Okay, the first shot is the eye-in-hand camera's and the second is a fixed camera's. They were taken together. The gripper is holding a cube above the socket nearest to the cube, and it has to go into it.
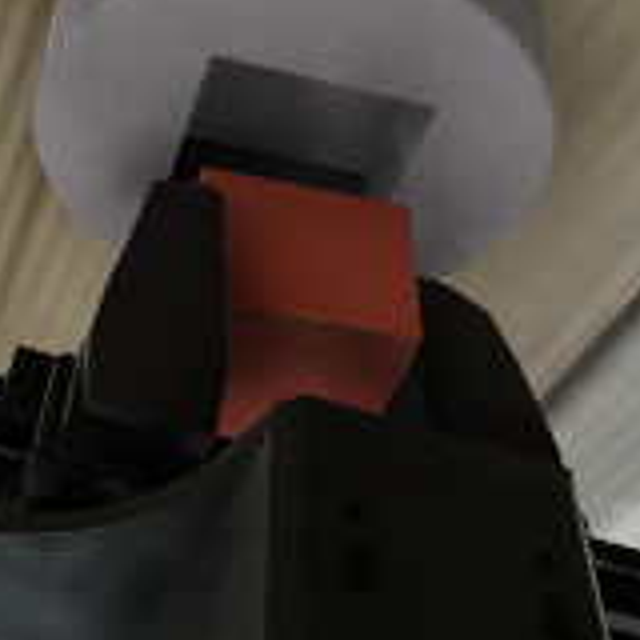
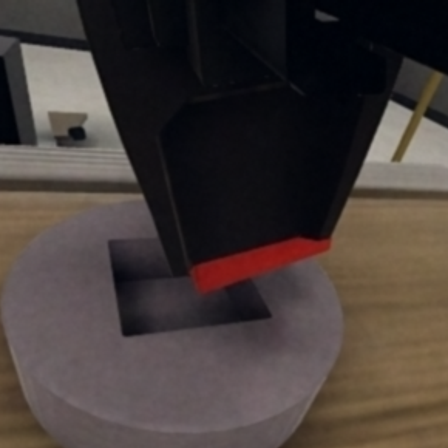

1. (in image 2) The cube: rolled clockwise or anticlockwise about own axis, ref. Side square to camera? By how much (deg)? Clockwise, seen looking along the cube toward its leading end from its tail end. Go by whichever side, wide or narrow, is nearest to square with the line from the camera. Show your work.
Across its leading end, its midline runs from (177, 249) to (295, 212)
Square to the camera, that would run from (174, 233) to (303, 227)
So it's rolled about 22° anticlockwise
Final answer: 22 degrees anticlockwise
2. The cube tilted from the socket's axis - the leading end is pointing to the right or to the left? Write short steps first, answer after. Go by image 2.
Leading end at (238, 230)
10 mm back along its center line: (236, 192)
If it were straight, that would be at (247, 189)
The difference has a component of 10.4 px to the left
At about 4.85 px/mm, that's 10.4 / 4.85 = 2.1 mm
Its tail end leans asin(2.1 / 10) = 12° that way, so its leading end points to the right
Final answer: right
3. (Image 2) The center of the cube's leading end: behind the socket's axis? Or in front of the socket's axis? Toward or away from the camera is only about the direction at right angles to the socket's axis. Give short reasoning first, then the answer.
Image 2: leading end at (238, 230), socket at (184, 276)
Image 1: leading end at (285, 265), socket at (294, 155)
Let g be the gap along the axis, d the offset away from image 2's camera, and s the offset to the right in image 2
s ≈ 10.2 mm
In image 2 it looks 11.6 mm out along the axis: 0.77 g + 0.63 d - 0.05 s = 11.6
In image 1 it looks -0.4 mm across the axis (right is positive): 0.8 d - 0.6 s = -0.4
Solving: g = 9.9 mm, d = 7.1 mm
Final answer: behind
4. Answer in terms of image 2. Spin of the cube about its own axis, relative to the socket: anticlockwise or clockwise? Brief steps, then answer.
Across its leading end, its midline runs from (177, 249) to (295, 212)
Matched to the socket, that would run from (176, 246) to (297, 215)
So it's rolled about 4° anticlockwise
Final answer: anticlockwise
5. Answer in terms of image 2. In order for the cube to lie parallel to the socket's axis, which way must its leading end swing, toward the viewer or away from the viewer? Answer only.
toward
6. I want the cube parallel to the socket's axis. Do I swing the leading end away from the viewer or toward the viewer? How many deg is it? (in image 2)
9 degrees toward
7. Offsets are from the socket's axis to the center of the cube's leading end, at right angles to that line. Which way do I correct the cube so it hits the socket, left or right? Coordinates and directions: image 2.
left
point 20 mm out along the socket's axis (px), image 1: (287, 269)
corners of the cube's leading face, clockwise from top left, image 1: (201, 163), (411, 204), (360, 358), (166, 323)
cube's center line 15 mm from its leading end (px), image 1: (282, 334)
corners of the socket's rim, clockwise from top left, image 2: (107, 239), (225, 234), (273, 318), (122, 337)
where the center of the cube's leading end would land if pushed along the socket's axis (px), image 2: (230, 265)
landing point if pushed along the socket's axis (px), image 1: (288, 212)
